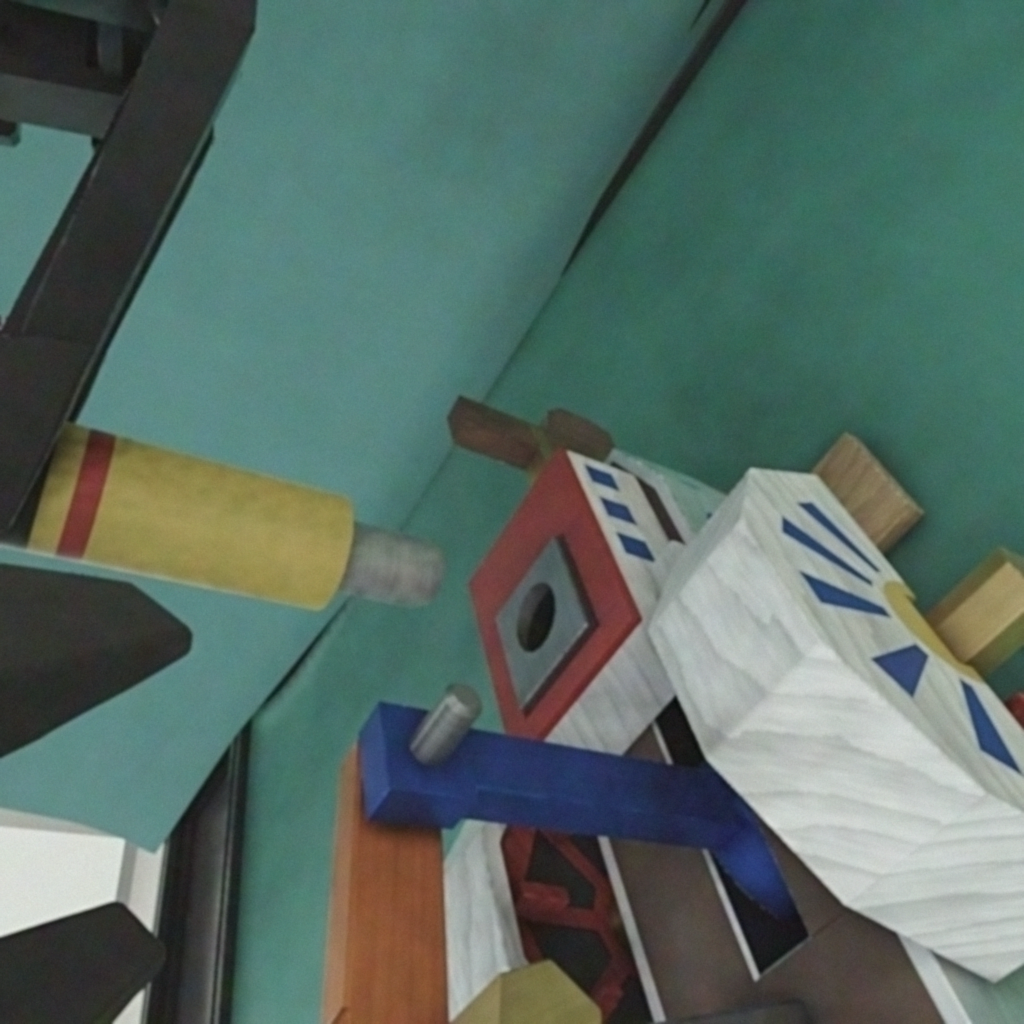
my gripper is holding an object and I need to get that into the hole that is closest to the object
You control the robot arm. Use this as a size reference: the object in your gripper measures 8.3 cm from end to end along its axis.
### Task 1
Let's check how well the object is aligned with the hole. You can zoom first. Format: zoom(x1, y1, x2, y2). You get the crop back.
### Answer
zoom(150, 310, 710, 870)
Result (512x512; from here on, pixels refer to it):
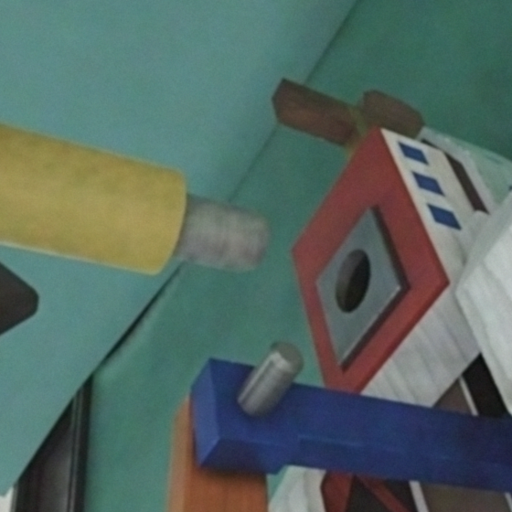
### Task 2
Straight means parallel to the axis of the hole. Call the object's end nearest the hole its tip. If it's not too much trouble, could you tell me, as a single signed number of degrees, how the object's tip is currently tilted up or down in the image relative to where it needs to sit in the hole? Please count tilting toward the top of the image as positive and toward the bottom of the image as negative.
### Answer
+2°
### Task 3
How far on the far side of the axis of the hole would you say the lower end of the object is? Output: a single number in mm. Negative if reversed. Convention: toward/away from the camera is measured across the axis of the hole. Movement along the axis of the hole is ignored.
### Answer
+4.7
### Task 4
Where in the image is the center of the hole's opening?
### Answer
[352, 280]
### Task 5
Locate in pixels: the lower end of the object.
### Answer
[257, 243]
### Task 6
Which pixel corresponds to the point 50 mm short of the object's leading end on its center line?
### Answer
[20, 187]
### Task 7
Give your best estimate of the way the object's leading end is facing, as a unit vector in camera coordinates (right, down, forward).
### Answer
[0.85, 0.24, 0.46]
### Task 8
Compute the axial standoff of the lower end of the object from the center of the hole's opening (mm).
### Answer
22.8 mm
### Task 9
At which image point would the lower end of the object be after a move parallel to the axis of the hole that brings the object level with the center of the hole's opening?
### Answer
[345, 267]
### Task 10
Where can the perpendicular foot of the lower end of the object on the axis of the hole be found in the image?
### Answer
[262, 257]
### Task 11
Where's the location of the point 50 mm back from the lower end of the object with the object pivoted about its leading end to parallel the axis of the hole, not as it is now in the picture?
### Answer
[22, 179]
